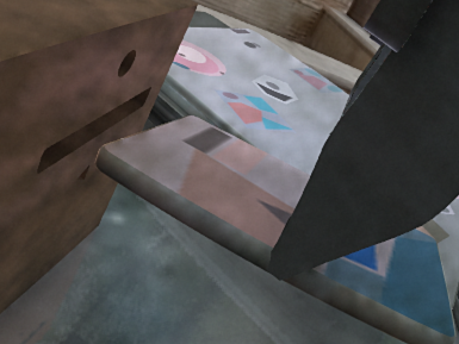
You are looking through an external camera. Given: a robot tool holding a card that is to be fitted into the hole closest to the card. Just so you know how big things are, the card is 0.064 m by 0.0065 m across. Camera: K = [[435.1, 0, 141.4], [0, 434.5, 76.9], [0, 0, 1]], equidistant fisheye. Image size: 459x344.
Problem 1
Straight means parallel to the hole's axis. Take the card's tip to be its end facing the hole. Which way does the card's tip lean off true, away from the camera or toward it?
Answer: Away

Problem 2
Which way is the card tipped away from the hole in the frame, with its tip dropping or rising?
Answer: dropping

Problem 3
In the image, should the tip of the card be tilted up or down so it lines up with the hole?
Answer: up

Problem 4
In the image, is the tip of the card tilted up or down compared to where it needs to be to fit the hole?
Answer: down

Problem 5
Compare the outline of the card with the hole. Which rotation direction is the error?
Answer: Clockwise

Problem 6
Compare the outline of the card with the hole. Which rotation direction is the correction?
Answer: Counterclockwise

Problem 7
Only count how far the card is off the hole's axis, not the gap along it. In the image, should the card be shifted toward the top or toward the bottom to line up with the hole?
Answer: Toward the bottom

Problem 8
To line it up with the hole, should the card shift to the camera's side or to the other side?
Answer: the camera's side

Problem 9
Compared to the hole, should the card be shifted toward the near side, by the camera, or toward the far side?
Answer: Toward the near side, 4 mm.
